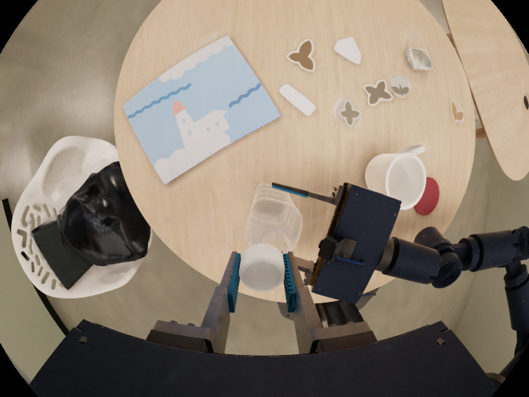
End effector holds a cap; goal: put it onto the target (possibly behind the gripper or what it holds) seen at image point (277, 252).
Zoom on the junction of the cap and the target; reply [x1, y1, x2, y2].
[230, 210, 330, 310]
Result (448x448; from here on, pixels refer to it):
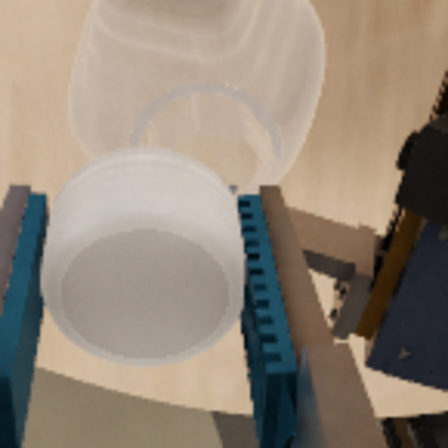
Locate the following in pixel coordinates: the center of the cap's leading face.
[144, 221]
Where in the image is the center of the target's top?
[211, 189]
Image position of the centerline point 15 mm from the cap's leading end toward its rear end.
[144, 272]
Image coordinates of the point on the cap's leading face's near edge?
[138, 142]
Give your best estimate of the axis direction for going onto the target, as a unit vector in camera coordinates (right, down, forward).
[0.00, -0.21, 0.98]
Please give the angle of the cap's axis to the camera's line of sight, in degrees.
34
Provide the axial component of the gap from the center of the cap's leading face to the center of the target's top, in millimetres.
21.3
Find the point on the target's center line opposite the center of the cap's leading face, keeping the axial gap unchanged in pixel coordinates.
[218, 243]
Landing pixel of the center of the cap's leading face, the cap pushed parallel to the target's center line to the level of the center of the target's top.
[145, 168]
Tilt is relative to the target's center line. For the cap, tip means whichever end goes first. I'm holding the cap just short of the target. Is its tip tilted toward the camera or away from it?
Toward the camera.
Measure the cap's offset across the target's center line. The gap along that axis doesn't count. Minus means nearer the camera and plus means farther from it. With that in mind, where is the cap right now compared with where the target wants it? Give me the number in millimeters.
-5.4 mm
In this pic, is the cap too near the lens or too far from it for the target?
Too near
